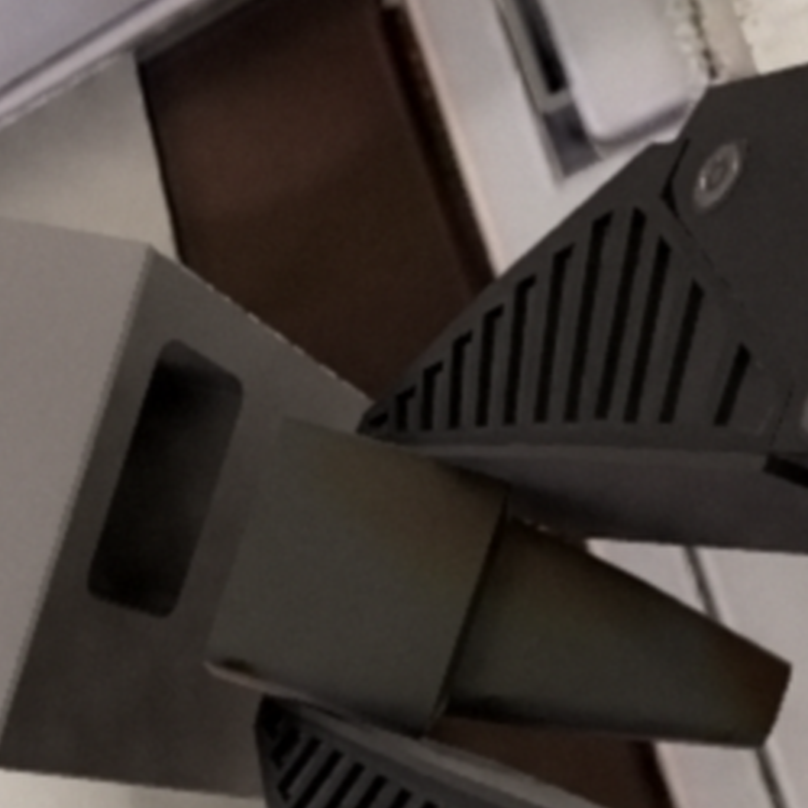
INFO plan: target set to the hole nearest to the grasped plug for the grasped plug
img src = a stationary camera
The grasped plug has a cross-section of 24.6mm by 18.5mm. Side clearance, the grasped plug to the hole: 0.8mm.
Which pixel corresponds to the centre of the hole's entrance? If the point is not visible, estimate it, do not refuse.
(168, 485)
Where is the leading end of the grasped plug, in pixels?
(249, 550)
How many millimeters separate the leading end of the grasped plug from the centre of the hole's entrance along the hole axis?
10.8 mm
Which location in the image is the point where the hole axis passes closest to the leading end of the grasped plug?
(263, 510)
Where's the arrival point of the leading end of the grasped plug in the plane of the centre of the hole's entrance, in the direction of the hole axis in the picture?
(155, 523)
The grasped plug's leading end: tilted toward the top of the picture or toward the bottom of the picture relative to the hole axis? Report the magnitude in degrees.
1 degree up
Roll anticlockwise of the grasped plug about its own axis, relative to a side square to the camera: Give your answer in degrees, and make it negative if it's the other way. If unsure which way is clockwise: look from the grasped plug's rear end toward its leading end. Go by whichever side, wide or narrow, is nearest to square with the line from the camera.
-8
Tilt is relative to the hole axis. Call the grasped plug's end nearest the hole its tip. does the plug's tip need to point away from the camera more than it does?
yes
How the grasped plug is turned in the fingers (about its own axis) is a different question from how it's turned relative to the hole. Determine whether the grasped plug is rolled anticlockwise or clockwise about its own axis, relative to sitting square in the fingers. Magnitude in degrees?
5 degrees clockwise
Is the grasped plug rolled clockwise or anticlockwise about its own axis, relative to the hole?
clockwise
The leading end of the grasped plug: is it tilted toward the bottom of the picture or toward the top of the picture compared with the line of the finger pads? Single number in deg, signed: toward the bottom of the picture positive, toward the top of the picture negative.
1
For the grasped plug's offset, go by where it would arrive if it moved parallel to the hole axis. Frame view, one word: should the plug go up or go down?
up
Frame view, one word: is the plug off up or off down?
down
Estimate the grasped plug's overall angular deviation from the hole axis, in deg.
19
